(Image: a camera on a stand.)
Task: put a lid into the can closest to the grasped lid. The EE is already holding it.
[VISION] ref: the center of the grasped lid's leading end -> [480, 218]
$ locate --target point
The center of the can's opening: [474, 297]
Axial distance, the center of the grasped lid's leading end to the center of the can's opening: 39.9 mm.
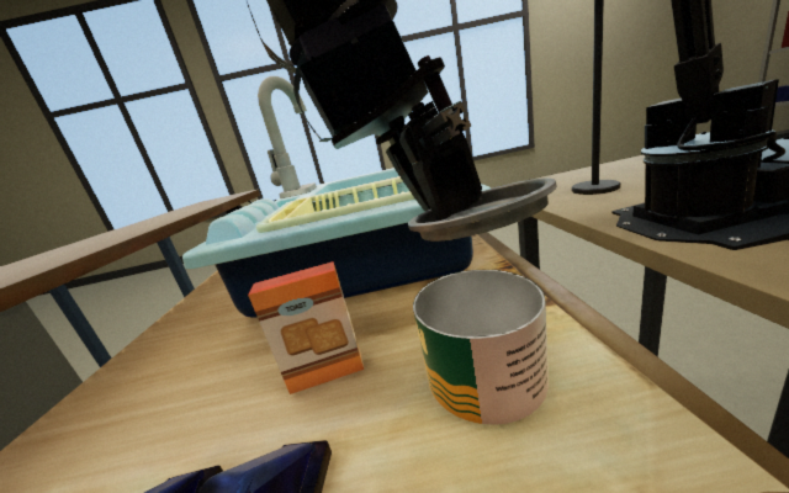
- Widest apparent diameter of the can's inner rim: 126 px
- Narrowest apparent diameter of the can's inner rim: 65 px
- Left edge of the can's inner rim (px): [415, 301]
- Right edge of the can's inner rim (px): [541, 293]
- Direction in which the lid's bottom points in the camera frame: [0.32, 0.93, 0.19]
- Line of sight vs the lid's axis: 79 degrees
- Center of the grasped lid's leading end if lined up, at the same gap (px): [465, 223]
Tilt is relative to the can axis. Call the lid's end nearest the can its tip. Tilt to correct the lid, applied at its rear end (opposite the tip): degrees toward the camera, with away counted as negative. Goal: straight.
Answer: 6°
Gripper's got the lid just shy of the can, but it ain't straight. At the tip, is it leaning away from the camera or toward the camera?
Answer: Toward
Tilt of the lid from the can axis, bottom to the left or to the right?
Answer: Right
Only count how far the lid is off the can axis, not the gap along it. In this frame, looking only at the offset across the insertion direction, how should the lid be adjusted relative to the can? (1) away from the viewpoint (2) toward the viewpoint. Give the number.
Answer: 2
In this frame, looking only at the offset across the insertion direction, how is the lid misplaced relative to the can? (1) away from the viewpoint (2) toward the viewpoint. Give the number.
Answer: 1
